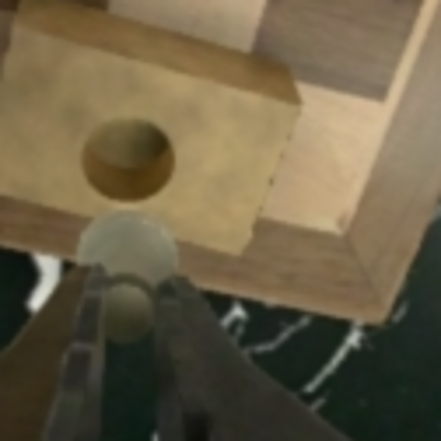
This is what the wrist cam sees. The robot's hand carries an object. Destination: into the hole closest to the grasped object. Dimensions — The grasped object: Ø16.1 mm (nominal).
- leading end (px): (127,253)
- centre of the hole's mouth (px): (128,161)
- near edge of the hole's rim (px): (128,117)
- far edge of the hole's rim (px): (127,202)
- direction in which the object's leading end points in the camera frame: [-0.01, -0.35, 0.94]
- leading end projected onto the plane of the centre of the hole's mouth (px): (128,169)
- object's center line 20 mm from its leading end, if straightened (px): (126,326)
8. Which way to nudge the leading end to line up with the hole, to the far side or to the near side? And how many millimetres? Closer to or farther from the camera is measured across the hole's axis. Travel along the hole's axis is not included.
near side, 1.8 mm
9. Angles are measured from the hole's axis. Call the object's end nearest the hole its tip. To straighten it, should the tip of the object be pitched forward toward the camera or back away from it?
The tip should be pitched forward toward the camera.
